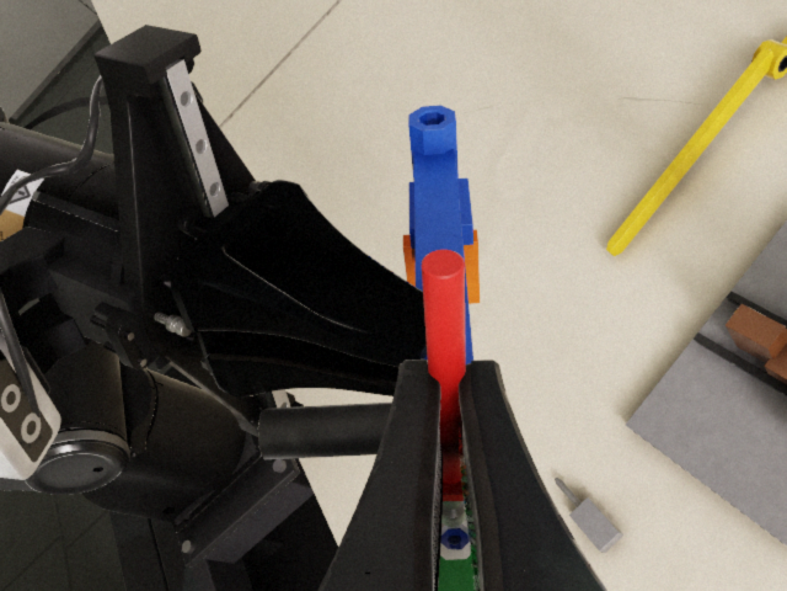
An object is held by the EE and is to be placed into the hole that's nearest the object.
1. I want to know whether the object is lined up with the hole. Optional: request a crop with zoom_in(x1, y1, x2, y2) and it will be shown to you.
zoom_in(370, 460, 500, 590)
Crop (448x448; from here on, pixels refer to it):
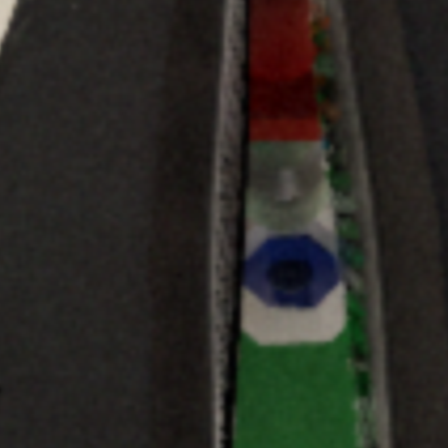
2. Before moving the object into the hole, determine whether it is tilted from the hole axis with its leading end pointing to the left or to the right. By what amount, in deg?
Left, 1°
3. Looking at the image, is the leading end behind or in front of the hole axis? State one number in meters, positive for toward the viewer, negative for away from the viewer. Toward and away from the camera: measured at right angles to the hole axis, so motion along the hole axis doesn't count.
-0.002
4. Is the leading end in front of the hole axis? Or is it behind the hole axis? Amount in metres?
Behind, 0.002 m
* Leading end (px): (283, 213)
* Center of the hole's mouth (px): (290, 261)
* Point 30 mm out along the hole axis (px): (275, 11)
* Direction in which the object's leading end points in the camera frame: [0.07, 0.71, 0.70]
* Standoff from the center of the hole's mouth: 0.003 m
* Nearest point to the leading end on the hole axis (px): (289, 239)
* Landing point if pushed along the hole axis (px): (284, 235)
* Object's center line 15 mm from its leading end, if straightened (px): (275, 92)
